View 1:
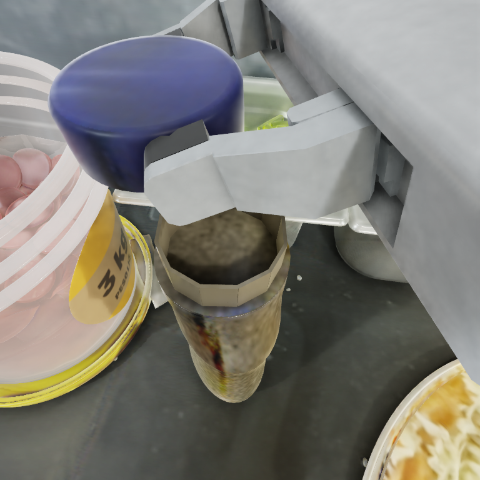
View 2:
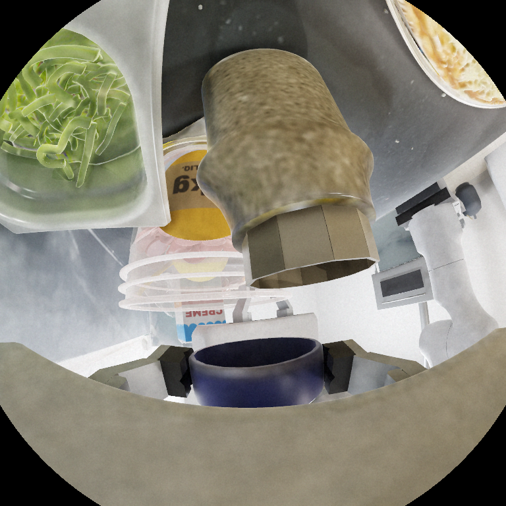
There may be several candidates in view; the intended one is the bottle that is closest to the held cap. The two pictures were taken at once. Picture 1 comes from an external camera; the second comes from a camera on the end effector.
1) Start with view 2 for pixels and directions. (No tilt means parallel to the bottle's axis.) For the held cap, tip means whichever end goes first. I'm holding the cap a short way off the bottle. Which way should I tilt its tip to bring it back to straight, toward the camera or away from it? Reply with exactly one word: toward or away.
away
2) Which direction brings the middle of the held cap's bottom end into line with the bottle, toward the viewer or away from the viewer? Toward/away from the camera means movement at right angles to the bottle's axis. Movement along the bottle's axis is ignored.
Toward
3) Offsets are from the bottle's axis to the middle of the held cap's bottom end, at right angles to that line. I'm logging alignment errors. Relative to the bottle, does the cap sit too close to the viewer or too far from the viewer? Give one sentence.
It sits too far from the viewer.
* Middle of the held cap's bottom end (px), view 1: (162, 134)
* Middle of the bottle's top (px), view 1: (221, 229)
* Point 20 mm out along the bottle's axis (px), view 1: (220, 192)
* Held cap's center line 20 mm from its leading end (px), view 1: (146, 75)
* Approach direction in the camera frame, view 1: [-0.03, 0.56, 0.83]
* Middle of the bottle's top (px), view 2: (313, 277)
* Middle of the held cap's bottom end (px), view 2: (255, 349)
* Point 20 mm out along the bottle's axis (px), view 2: (321, 330)
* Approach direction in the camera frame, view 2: [-0.11, -0.95, 0.29]
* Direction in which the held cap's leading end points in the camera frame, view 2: [-0.10, -0.96, 0.25]
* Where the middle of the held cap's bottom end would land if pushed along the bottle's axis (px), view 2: (248, 290)
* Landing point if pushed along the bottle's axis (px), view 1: (174, 187)
